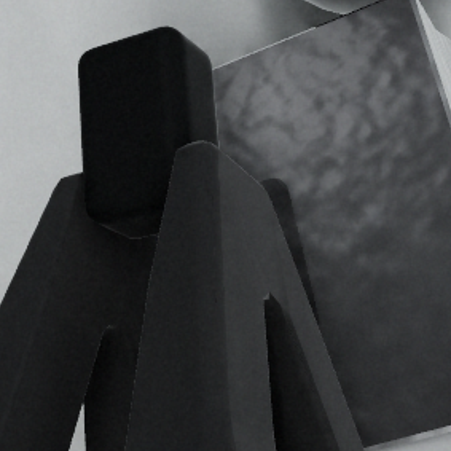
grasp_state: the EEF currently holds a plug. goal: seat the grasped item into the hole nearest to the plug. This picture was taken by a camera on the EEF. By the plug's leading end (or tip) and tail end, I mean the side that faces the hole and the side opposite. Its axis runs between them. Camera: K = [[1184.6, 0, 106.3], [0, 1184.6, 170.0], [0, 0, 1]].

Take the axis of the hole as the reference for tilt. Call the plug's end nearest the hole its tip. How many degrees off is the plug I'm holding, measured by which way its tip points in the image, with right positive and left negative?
2.0°

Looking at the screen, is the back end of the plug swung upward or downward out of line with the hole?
downward

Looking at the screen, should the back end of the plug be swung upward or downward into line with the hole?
upward

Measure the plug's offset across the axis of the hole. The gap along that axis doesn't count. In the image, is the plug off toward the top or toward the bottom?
Top

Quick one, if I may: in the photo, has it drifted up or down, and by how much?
Up, 4 mm

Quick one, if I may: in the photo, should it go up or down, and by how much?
Down, 4 mm

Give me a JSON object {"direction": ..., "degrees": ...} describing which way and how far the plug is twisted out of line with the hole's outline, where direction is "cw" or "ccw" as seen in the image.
{"direction": "cw", "degrees": 8.2}

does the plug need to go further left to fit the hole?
yes
